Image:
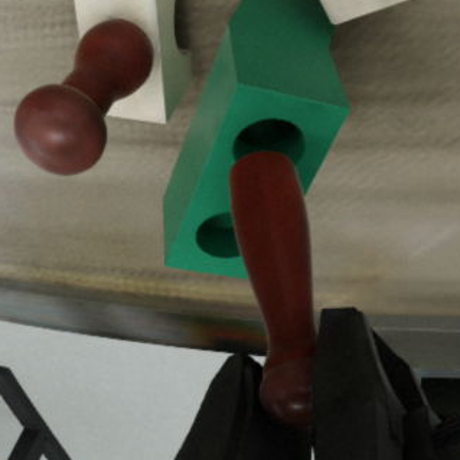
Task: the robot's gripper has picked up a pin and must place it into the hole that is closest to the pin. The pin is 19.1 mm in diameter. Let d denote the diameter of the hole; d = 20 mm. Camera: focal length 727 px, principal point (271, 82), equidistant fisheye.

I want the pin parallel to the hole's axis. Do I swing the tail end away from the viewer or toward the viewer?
toward
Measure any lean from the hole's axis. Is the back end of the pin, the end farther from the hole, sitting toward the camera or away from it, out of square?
Away from it
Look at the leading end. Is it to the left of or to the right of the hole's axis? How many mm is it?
3 mm left
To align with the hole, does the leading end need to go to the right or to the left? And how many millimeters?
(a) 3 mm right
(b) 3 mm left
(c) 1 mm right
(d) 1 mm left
a
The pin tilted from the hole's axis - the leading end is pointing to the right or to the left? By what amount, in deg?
0.3 degrees left
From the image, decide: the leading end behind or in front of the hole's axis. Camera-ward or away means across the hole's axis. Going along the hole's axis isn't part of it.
behind
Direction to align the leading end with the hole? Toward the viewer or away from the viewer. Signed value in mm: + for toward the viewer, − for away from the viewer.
2
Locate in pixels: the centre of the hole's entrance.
(269, 148)
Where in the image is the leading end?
(261, 172)
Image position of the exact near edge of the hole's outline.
(264, 119)
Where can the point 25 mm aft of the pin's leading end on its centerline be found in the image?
(275, 248)
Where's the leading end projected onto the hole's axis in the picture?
(272, 164)
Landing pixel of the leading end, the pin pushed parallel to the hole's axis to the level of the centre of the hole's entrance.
(258, 155)
